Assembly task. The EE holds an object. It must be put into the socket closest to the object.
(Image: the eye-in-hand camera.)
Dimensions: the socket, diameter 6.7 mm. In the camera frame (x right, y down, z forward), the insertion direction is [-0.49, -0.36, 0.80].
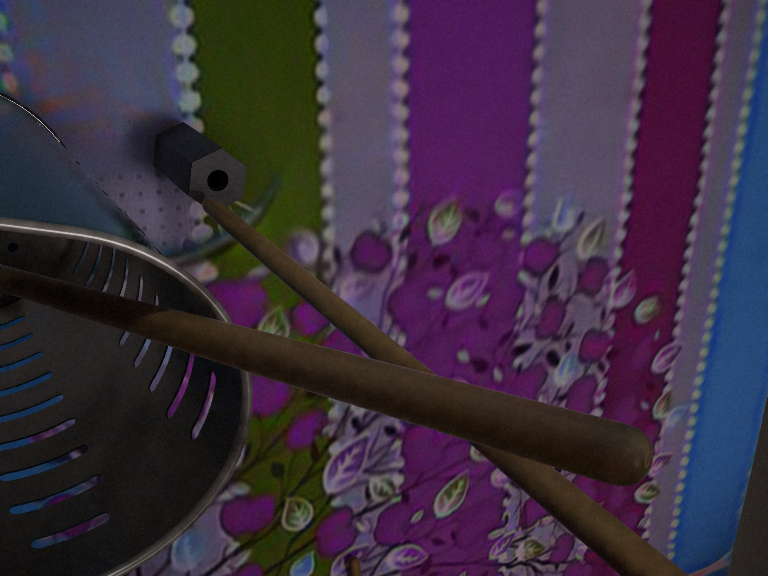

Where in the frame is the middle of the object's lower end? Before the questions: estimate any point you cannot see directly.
[207, 202]
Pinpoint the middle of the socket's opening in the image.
[217, 180]
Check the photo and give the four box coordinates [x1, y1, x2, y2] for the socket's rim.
[207, 169, 228, 191]
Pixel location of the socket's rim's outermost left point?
[207, 182]
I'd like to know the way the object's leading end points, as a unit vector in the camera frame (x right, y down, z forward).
[-0.58, -0.43, 0.70]
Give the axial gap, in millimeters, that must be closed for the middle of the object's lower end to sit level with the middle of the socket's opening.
4.4 mm
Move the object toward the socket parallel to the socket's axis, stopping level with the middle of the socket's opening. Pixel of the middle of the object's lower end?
[202, 198]
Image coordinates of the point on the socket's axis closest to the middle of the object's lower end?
[222, 184]
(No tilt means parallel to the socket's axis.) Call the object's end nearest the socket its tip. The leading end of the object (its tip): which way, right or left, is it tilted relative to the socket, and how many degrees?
Left, 6°
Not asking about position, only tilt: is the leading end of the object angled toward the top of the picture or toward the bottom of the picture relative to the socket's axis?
up
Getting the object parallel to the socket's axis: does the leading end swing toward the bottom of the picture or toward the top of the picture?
down
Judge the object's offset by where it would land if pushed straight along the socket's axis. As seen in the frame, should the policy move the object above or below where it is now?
Above
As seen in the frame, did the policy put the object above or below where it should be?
Below
